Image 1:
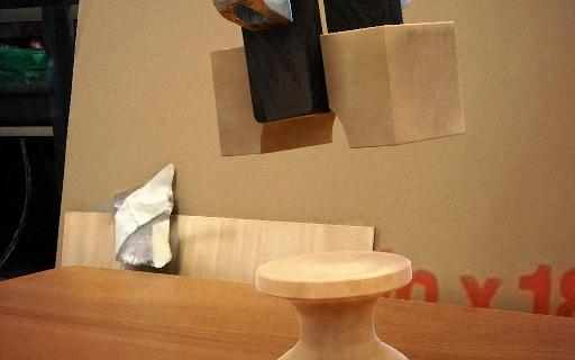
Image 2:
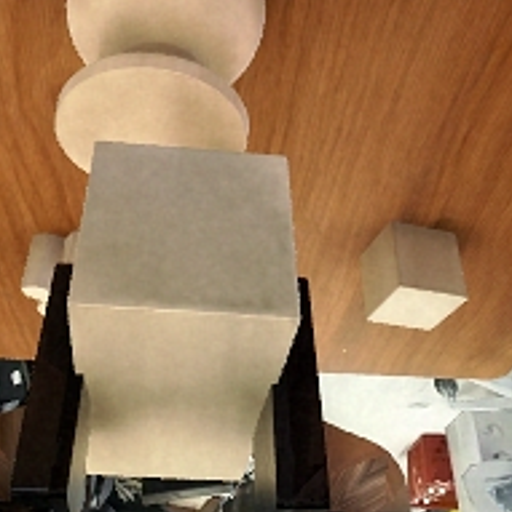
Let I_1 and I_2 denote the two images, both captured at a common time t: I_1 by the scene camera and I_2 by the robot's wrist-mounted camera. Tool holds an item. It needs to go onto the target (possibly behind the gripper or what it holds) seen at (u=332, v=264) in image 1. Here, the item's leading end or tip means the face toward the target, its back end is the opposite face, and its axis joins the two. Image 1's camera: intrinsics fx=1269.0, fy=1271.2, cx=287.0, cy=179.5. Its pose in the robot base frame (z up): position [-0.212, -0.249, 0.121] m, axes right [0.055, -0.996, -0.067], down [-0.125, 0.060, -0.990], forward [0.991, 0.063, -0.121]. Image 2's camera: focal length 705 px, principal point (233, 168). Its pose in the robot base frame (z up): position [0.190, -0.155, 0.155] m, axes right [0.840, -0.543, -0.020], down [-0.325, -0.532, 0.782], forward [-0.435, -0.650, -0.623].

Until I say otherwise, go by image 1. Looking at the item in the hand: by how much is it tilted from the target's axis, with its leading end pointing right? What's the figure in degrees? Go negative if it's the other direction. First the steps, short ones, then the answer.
Leading end at (339, 145)
20 mm back along its center line: (331, 69)
If it were straight, that would be at (334, 69)
The difference has a component of 3.3 px left
At about 3.82 px/mm, that's 3.3 / 3.82 = 0.9 mm
Its back end leans asin(0.9 / 20) = 3° that way, so its leading end points right
=> +3
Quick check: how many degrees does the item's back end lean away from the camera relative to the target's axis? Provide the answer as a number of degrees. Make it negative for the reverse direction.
+3
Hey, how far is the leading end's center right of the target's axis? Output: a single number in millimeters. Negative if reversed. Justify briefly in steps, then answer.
Leading end at (339, 145), target at (332, 264)
Gap along the axis ≈ 30.3 mm
Pushed straight on, it lands at (346, 258)
Its miss has a component of 14.2 px right
Scale that way ≈ 3.8 px/mm
Offset = 14.2 / 3.8 = 3.7 mm
=> +3.7
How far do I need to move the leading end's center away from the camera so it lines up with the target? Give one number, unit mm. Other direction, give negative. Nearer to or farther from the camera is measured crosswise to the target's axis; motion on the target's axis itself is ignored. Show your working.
Image 1: leading end at (339, 145), target at (332, 264)
Image 2: leading end at (180, 260), target at (151, 138)
Let g be the gap along the axis, d the offset away from image 1's camera, and s the offset to the right in image 1
s ≈ 3.7 mm
In image 1 it looks 31.1 mm out along the axis: 0.98 g + 0.19 d = 31.1
In image 2 it looks 7.9 mm across the axis (right is positive): 0.72 d + 0.69 s = 7.9
Solving: g = 30.3 mm, d = 7.4 mm
=> -7.4
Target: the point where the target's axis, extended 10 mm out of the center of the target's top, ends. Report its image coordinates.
(330, 227)
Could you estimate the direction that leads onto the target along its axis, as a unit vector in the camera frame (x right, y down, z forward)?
[0.07, 0.99, 0.12]
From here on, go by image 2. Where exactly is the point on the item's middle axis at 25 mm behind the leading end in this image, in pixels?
(172, 390)
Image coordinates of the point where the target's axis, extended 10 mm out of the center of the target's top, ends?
(147, 175)
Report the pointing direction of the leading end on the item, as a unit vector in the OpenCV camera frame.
[0.00, -0.74, 0.67]
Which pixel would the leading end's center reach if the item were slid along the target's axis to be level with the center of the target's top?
(190, 135)
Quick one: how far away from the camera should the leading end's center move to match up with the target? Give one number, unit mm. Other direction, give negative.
+2.1
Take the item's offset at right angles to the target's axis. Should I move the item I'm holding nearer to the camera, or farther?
I should move it farther.
